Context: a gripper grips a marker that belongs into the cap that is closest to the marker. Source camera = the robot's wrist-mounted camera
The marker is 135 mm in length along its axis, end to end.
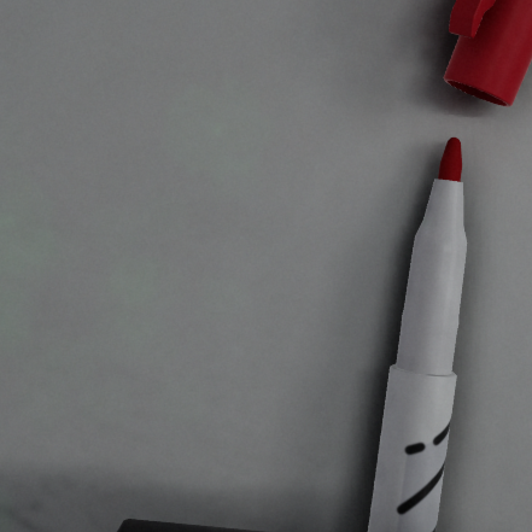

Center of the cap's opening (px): [477, 93]
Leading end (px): [454, 137]
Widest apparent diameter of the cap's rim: 64 px
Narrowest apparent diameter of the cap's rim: 7 px
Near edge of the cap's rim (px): [478, 89]
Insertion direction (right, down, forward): [0.38, -0.93, -0.04]
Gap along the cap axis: 6.9 mm
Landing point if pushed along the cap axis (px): [472, 93]
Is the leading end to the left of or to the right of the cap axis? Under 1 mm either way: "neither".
neither
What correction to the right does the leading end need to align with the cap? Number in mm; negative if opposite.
0.6
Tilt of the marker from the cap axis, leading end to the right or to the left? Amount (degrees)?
14° left
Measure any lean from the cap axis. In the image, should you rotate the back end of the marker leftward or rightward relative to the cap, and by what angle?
Leftward, 14°
